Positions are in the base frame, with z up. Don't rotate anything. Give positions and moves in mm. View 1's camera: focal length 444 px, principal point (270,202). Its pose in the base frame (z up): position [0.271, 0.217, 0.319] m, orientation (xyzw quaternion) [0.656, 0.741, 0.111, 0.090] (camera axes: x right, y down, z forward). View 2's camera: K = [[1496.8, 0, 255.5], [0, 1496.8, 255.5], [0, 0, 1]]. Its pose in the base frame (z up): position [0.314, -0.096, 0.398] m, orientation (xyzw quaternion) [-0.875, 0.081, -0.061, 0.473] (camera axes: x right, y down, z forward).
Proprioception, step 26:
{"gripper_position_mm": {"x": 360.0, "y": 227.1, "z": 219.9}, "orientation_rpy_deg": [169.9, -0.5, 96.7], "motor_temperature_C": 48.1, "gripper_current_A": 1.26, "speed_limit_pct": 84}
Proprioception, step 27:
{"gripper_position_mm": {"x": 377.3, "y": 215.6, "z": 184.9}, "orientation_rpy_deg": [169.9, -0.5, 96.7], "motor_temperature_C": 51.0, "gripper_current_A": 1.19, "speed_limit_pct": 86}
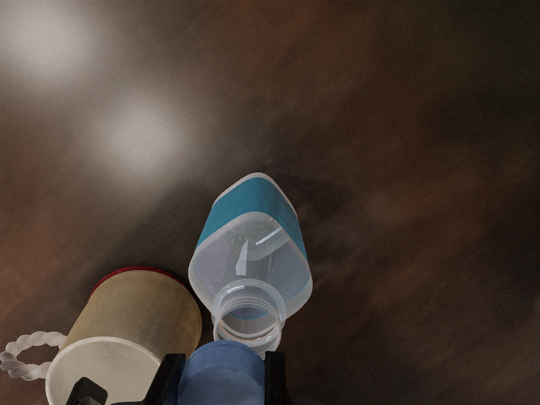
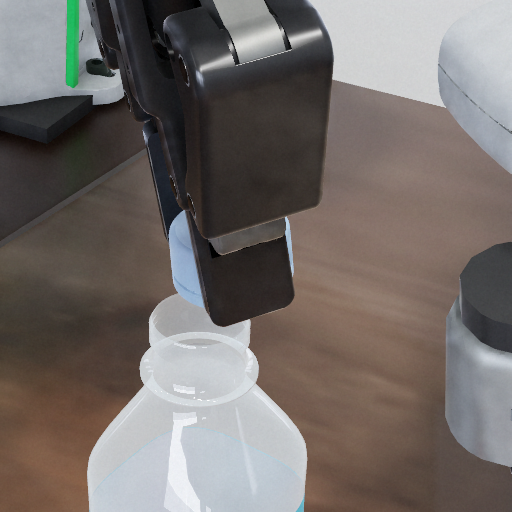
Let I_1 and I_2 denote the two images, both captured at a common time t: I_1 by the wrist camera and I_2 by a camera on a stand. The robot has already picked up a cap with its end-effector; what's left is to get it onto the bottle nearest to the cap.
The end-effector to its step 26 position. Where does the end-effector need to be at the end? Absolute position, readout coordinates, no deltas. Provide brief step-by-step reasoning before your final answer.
Now at {"x": 377.3, "y": 215.6, "z": 184.9}
Move by {"x": -17.3, "y": 11.5, "z": 35.0}
x: 377.3 - 17.3 = 360.0
y: 215.6 + 11.5 = 227.1
z: 184.9 + 35.0 = 219.9
So: {"x": 360.0, "y": 227.1, "z": 219.9}
